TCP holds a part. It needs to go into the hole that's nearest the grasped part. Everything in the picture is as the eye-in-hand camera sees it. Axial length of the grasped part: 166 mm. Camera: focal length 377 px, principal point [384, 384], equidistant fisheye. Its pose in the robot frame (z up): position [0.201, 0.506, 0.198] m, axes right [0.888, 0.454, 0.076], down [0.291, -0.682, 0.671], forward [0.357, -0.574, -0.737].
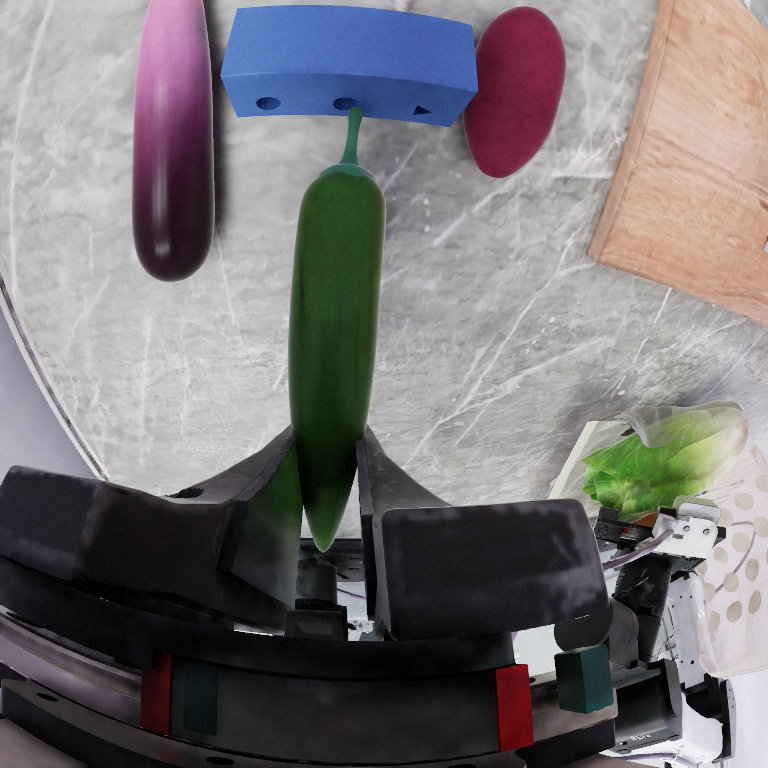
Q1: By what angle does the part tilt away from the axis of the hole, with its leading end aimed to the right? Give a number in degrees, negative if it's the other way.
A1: 3

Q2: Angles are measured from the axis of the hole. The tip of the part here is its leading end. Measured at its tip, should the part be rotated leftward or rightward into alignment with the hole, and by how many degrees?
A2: Leftward, 3°

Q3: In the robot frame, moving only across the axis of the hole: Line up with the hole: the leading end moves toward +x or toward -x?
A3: -x

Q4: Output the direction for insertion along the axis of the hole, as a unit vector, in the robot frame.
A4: [-0.33, 0.78, -0.53]

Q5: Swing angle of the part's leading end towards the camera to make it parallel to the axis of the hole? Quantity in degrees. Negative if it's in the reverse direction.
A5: 0

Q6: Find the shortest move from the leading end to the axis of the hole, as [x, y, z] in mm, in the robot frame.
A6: [-3.6, -1.3, 0.4]
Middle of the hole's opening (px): [345, 104]
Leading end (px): [356, 109]
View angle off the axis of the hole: 58 degrees
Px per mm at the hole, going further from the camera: 1.4
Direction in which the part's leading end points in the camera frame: [0.08, -0.98, -0.18]
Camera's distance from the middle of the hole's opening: 14.0 cm
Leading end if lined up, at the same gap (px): [344, 108]
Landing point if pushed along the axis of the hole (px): [356, 105]
